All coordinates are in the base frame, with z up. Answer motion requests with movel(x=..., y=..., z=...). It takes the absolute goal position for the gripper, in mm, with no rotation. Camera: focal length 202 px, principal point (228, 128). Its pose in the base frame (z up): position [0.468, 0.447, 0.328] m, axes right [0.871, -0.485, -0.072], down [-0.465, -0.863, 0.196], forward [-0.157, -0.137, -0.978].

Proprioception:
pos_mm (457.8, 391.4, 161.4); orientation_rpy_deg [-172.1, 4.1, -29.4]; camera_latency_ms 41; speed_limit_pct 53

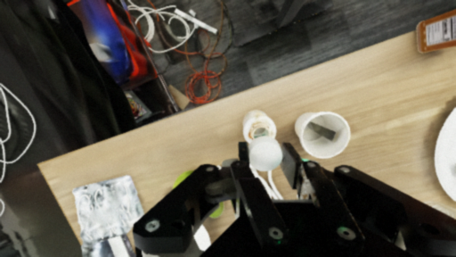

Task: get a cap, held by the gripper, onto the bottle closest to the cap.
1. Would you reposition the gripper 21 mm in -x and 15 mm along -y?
movel(x=436.8, y=376.4, z=161.4)

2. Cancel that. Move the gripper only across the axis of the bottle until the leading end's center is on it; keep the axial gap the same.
movel(x=459.9, y=385.6, z=161.4)
